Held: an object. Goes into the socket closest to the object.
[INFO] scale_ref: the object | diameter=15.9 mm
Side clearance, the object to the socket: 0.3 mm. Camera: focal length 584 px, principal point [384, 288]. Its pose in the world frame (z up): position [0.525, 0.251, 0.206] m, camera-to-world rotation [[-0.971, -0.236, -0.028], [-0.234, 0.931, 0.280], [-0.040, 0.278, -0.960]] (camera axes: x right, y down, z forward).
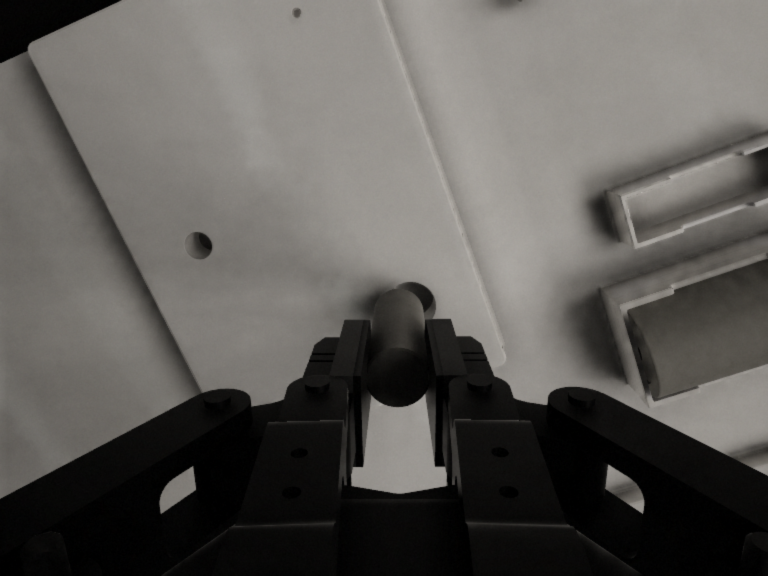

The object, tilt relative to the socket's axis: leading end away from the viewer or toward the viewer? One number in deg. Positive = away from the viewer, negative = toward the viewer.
-1
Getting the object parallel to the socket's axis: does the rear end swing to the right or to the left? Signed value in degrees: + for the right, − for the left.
-1
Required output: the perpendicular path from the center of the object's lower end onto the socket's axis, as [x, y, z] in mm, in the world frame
[-3.7, -0.7, 0.0]
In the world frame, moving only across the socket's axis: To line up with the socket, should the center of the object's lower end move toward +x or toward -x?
-x
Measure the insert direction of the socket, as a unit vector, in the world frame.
[0.00, 0.00, -1.00]
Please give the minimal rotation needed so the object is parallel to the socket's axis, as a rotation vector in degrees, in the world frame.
[1, 1, 0]
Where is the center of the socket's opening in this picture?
[410, 306]
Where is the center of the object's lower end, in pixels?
[398, 311]
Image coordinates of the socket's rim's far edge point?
[409, 330]
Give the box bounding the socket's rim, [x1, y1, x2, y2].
[385, 282, 435, 330]
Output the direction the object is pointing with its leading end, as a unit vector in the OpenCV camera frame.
[0.03, -0.29, 0.96]
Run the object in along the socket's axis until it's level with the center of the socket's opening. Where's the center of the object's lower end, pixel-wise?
[398, 305]
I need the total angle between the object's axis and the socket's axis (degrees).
1 deg
